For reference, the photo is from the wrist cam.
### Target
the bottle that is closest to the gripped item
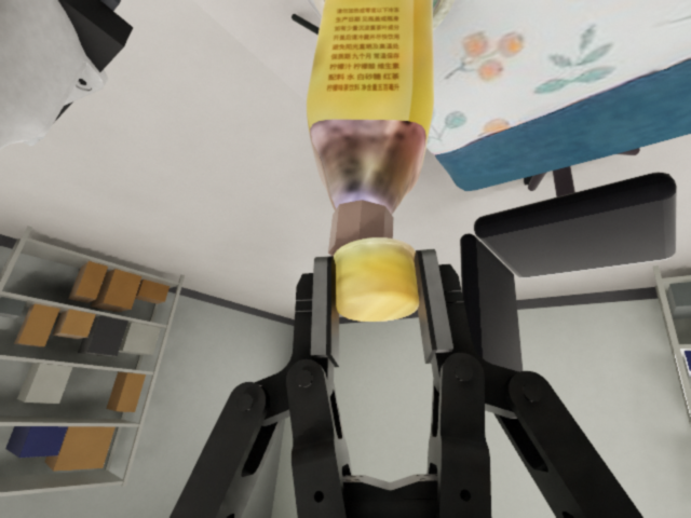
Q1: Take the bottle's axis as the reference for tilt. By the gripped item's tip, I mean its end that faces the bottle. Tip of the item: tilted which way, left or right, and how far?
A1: 7° to the left

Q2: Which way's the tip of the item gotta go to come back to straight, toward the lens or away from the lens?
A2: Toward

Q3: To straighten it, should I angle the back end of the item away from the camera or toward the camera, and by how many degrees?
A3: Away from the camera, 4 degrees

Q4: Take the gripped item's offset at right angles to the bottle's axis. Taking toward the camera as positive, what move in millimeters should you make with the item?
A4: -6.6 mm

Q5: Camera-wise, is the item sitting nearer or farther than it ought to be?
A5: nearer

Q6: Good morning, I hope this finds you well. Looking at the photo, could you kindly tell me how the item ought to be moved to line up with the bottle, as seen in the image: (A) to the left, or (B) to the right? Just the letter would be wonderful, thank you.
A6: A

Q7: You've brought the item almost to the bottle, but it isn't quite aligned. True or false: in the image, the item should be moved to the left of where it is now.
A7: True
